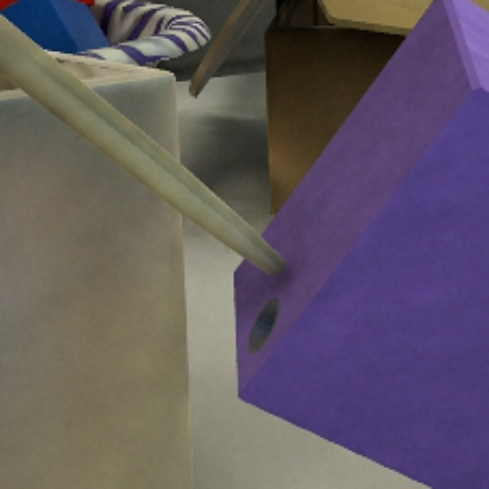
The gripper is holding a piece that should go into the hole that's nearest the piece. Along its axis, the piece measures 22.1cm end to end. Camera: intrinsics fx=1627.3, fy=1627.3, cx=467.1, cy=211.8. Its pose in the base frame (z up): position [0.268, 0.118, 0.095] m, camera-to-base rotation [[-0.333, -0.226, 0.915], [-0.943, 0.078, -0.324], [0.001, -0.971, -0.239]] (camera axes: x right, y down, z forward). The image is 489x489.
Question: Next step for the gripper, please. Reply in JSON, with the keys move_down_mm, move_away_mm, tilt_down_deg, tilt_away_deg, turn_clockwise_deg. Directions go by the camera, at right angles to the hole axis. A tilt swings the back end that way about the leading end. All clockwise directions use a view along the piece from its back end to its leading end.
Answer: {"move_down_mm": 6.3, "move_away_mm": -0.2, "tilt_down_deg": 11, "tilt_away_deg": 1, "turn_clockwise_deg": 0}
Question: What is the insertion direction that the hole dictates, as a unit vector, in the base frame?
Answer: [0.00, -0.85, -0.52]
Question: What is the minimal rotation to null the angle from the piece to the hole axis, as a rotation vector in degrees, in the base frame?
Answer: [-11, 0, 1]
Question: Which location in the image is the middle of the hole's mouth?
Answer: (263, 325)
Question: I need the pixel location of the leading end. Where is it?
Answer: (280, 269)
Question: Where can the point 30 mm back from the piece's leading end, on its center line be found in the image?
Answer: (63, 94)
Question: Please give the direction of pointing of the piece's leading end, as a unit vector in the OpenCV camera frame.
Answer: [0.69, 0.61, 0.39]
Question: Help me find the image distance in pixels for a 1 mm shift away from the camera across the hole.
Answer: 3.0
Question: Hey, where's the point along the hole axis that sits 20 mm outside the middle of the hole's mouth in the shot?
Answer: (100, 246)
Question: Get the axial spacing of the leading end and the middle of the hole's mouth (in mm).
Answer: 1 mm
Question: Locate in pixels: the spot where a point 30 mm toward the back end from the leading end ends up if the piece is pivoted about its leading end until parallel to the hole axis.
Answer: (30, 143)
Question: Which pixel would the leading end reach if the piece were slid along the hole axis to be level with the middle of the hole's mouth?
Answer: (289, 274)
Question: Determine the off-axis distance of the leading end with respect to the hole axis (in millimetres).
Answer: 6 mm
